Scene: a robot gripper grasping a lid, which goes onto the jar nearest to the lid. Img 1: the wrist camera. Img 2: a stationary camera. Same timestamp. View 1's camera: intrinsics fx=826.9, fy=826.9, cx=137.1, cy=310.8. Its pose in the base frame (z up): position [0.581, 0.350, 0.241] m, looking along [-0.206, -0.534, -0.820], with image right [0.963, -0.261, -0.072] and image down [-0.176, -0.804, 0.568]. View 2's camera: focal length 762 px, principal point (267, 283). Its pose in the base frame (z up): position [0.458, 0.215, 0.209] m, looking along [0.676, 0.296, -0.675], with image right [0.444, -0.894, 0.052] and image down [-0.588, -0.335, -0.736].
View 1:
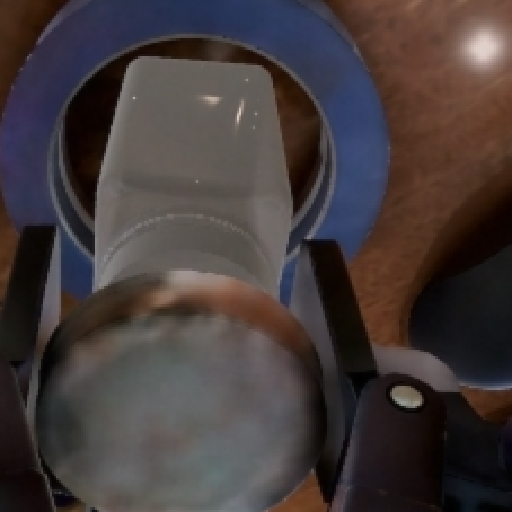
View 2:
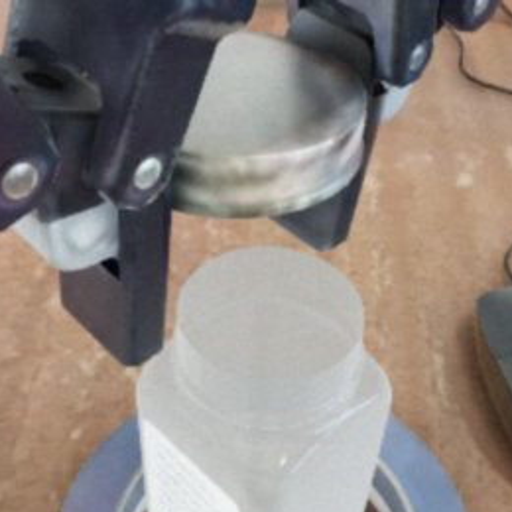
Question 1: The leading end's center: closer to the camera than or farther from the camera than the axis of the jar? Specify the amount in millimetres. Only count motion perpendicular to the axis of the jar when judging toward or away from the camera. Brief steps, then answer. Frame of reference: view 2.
View 2: leading end at (230, 141), jar at (271, 307)
View 1: leading end at (179, 389), jar at (184, 329)
Let g be the gap along the axis, d the offset away from view 2's camera, and s the offset to the right in view 2
s ≈ -8.8 mm
In view 2 it looks 27.7 mm out along the axis: 0.72 g + 0.7 d + 0.03 s = 27.7
In view 1 it looks 9.7 mm out along the axis: 0.59 g - 0.53 d + 0.61 s = 9.7
Solving: g = 31.9 mm, d = 7.1 mm
Answer: farther, 7.1 mm
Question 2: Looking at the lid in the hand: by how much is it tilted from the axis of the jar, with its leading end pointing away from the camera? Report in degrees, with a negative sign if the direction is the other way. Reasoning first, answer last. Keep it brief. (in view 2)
If it were straight, the lid would be seen about 58° from end-on
It's seen about 59° from end-on
Its tail end leans 59 - 58 = 1° farther from the camera, so its leading end points closer to the camera
Answer: -1
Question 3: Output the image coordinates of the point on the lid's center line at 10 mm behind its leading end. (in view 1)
(178, 431)
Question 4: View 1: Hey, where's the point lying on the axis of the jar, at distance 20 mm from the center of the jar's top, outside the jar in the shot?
(181, 393)
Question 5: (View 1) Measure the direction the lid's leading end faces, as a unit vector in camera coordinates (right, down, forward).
[0.06, -0.56, 0.83]
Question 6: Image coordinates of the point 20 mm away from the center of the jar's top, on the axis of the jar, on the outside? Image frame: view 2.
(277, 225)
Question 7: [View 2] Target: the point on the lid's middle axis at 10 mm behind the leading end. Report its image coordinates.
(232, 87)
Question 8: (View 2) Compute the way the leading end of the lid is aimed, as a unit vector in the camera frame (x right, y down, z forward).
[-0.05, 0.75, 0.66]
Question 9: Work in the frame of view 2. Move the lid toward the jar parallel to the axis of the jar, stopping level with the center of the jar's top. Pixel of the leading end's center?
(227, 280)
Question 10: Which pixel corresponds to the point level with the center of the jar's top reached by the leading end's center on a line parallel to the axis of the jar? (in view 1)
(184, 281)
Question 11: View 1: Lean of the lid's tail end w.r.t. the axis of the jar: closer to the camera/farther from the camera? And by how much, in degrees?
closer, 1°
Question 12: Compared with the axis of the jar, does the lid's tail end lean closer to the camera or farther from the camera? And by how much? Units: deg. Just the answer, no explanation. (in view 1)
closer, 1°
